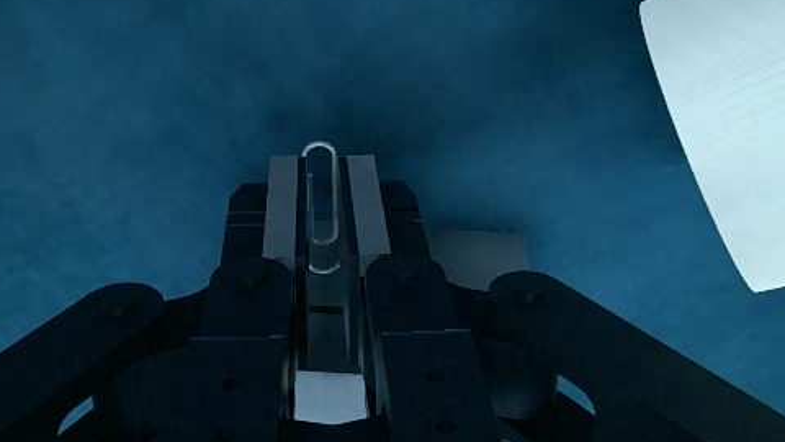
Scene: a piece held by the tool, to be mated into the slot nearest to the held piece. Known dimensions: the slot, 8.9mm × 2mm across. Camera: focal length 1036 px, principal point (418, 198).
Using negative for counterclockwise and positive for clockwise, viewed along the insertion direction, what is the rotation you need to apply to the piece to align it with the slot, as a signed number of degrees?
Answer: +8°

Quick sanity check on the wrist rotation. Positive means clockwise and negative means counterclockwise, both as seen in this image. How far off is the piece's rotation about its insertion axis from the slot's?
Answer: -8°

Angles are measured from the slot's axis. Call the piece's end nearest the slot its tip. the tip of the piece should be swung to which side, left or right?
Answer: left

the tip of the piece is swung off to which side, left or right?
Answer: right

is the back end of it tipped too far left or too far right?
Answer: left

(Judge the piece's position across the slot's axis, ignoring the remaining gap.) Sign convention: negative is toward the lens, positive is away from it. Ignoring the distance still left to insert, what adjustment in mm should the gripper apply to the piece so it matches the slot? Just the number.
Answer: -8.0

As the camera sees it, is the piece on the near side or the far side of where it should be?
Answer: the far side

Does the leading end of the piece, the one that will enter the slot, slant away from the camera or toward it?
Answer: toward
